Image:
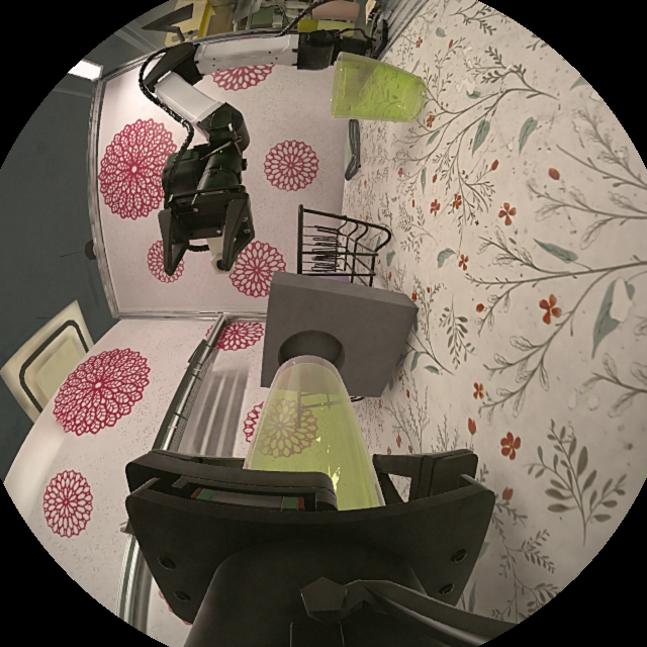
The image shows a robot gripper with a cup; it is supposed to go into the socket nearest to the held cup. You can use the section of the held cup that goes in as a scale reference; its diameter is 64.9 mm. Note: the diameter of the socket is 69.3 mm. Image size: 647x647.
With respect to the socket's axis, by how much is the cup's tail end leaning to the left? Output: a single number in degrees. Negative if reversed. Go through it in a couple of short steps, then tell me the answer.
Leading end at (307, 382)
50 mm back along its center line: (308, 421)
If it were straight, that would be at (309, 425)
The difference has a component of 1.3 px to the left
At about 1.32 px/mm, that's 1.3 / 1.32 = 1.0 mm
Its tail end leans asin(1.0 / 50) = 1° that way, so its leading end points to the right
Final answer: 1

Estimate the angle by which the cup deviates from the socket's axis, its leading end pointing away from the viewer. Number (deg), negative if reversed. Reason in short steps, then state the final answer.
If it were straight, the cup would be seen about 43° from end-on
It's seen about 37° from end-on
Its tail end leans 43 - 37 = 6° toward the viewer, so its leading end points away from the viewer
Final answer: 6

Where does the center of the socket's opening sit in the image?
(311, 359)

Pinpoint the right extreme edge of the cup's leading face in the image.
(339, 380)

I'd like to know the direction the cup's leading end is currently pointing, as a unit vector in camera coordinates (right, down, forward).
[-0.06, -0.40, 0.91]

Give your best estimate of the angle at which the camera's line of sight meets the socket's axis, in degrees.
37 deg

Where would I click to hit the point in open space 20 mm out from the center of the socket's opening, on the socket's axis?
(312, 371)

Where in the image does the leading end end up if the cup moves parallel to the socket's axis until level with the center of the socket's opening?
(306, 359)
